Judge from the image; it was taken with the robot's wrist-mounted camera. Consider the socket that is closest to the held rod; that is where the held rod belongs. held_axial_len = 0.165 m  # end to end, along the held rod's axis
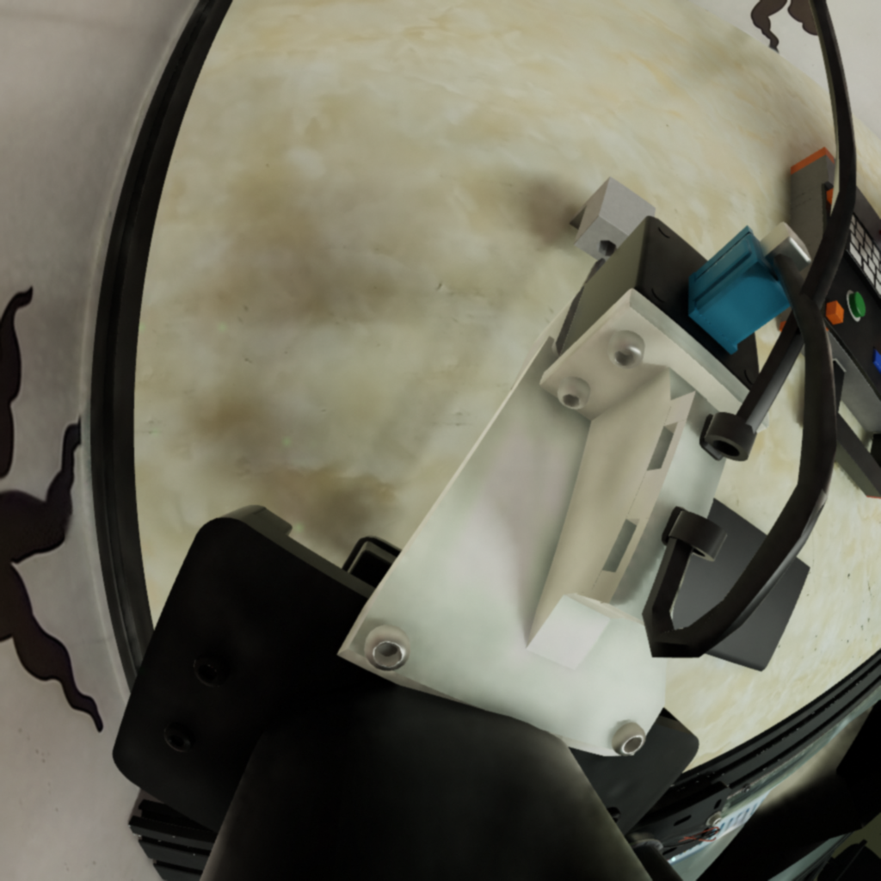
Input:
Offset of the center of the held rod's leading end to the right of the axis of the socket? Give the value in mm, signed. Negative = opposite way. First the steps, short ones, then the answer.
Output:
Leading end at [603, 259], socket at [606, 248]
Gap along the axis ≈ 5.0 mm
Pushed straight in, it lands at [605, 252]
Its miss has a component of 0.4 px to the left
Scale that way ≈ 2.39 px/mm
Offset = 0.4 / 2.39 = 0.2 mm
Answer: -0.2
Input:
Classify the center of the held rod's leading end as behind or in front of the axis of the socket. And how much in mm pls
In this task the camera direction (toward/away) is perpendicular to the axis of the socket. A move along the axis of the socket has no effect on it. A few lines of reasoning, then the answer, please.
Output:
Leading end at [603, 259], socket at [606, 248]
Gap along the axis ≈ 5.0 mm
Pushed straight in, it lands at [605, 252]
Its miss has a component of 4.0 px away from the viewer
Scale that way ≈ 1.75 px/mm
Offset = 4.0 / 1.75 = 2.3 mm
Answer: behind, 2.3 mm
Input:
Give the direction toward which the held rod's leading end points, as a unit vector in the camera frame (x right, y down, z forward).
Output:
[0.51, -0.86, 0.05]
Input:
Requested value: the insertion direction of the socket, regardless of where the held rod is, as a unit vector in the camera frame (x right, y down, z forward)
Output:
[0.39, -0.87, 0.31]
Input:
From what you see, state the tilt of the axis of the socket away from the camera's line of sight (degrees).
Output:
40°
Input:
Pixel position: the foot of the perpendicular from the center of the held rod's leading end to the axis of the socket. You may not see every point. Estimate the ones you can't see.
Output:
[604, 255]
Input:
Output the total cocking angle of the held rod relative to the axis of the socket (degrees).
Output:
16°
